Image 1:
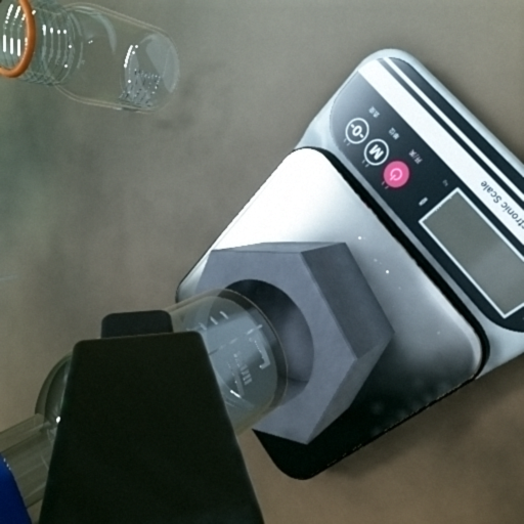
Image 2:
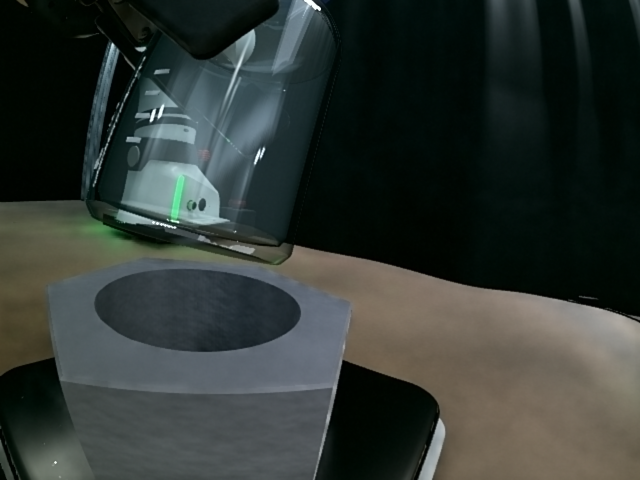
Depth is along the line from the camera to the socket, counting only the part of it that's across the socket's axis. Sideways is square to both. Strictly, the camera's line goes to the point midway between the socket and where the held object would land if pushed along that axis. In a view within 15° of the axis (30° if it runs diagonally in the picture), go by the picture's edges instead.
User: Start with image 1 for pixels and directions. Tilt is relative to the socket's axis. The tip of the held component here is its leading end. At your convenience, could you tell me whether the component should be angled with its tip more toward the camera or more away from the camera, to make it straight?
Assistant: Away

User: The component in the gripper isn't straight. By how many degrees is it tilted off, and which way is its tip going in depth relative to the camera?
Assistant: 13°, tip toward the camera

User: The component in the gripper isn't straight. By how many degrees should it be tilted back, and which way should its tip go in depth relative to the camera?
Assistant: 13°, tip away from the camera

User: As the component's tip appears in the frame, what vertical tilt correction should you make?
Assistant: Tip tilted down

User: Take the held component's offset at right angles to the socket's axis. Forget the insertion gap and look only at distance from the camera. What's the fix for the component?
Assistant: Move it away from the camera.

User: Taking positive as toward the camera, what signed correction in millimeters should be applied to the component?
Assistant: -5 mm

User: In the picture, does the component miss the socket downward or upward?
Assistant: It misses upward in the picture.

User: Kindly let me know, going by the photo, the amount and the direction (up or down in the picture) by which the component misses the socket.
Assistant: Up, 1 mm

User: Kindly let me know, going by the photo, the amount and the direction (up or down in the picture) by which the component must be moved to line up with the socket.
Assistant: Down, 1 mm
